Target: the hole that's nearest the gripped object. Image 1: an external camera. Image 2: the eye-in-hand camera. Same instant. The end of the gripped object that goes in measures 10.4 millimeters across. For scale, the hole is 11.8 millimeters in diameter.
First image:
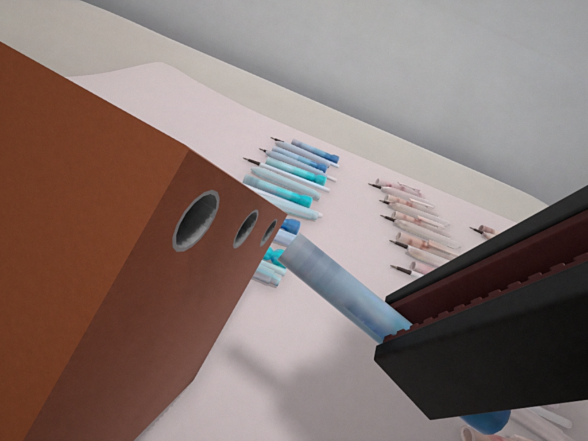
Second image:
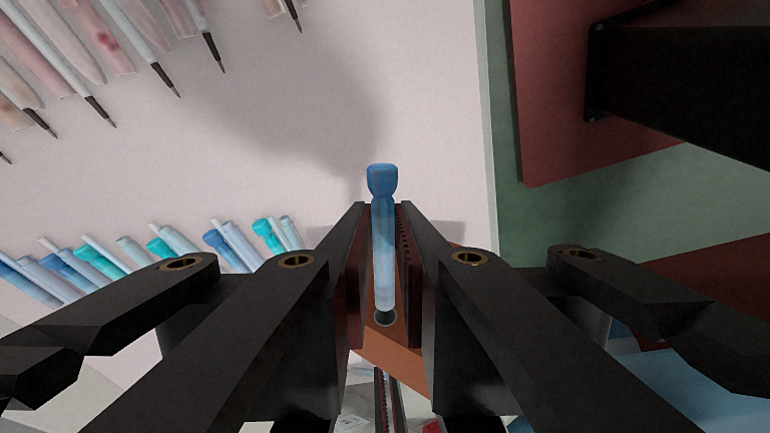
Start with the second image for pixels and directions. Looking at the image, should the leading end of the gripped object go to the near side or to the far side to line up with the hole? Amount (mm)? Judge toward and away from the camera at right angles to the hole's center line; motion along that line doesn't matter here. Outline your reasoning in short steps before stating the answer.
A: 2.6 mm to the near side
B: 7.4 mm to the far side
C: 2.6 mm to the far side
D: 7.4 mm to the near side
The second image: leading end at (384, 304), hole at (385, 315)
The first image: leading end at (288, 245), hole at (246, 229)
Let g be the gap along the axis, d the offset away from the second image's camera, and s the offset to the right in the second image
s ≈ 0.0 mm
In the second image it looks 5.8 mm out along the axis: 0.57 g + 0.82 d = 5.8
In the first image it looks 13.1 mm out along the axis: 0.97 g + 0.16 d - 0.2 s = 13.1
Solving: g = 13.9 mm, d = -2.6 mm
So: C
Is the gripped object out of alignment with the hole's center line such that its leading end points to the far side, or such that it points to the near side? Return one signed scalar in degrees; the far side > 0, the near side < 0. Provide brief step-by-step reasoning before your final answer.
If it were straight, the gripped object would be seen about 37° from end-on
It's seen about 48° from end-on
Its rear end leans 48 - 37 = 11° to the far side, so its leading end points to the near side
So: -11
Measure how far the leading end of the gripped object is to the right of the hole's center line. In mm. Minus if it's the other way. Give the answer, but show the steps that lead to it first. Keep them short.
Leading end at (384, 304), hole at (385, 315)
Gap along the axis ≈ 14.0 mm
Pushed straight in, it lands at (385, 319)
Its miss has a component of 0.0 px right
Scale that way ≈ 1.75 px/mm
Offset = 0.0 / 1.75 = 0.0 mm
So: 0.0
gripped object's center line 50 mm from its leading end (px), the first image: (422, 356)
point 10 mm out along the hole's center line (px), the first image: (274, 245)
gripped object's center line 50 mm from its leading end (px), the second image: (383, 219)
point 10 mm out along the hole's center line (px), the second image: (384, 304)
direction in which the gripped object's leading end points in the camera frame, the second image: [0.02, 0.91, 0.40]
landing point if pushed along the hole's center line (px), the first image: (248, 222)
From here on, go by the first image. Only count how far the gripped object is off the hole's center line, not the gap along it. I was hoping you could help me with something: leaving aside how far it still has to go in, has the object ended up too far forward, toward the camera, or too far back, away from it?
forward
